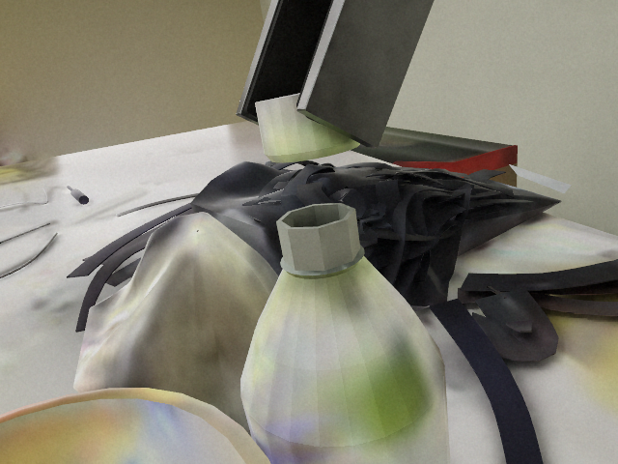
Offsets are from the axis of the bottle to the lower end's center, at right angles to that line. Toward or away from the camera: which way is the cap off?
Away from the camera
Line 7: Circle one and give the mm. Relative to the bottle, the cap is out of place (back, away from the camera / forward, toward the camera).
Back, away from the camera, 3.6 mm
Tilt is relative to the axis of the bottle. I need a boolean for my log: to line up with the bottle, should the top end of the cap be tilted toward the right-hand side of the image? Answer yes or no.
yes
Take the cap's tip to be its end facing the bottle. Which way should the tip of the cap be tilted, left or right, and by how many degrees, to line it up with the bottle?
Left, 2 degrees
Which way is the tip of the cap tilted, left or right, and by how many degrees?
Right, 2 degrees
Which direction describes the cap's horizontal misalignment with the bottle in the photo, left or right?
Right
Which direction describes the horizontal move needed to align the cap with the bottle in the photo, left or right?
Left
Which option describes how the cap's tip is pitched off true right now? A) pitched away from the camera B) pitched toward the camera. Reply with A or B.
B
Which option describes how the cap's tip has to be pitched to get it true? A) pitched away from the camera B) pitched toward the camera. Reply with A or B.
A
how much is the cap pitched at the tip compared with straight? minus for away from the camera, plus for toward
+2°
